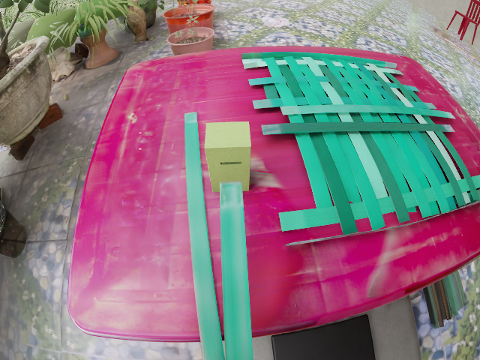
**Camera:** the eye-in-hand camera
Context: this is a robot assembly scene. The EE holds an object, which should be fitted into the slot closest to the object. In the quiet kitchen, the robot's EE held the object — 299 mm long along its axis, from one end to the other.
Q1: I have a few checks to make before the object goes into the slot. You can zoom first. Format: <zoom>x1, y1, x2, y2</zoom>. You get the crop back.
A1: <zoom>160, 140, 280, 260</zoom>
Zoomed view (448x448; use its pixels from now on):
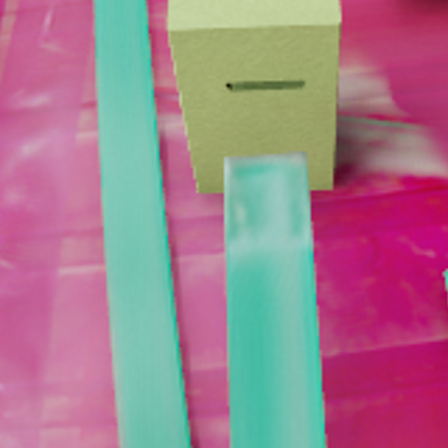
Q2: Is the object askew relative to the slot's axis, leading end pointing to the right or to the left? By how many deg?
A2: Left, 1 degree
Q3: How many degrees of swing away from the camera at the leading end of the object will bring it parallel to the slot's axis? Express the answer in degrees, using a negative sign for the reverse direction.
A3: 4
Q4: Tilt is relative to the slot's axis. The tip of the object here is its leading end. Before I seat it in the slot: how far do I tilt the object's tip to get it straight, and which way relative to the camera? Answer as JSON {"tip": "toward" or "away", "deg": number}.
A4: {"tip": "away", "deg": 4}
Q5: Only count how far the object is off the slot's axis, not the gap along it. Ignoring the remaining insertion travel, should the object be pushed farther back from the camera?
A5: Yes.
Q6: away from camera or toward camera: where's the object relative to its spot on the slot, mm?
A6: toward camera, 6.5 mm
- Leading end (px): [265, 153]
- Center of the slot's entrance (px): [266, 85]
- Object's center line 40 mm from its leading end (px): [272, 358]
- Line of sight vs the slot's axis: 51 degrees
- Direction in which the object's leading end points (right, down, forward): [-0.05, -0.86, 0.51]
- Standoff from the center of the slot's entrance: 21.3 mm
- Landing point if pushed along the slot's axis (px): [263, 65]
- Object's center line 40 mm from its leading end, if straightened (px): [269, 353]
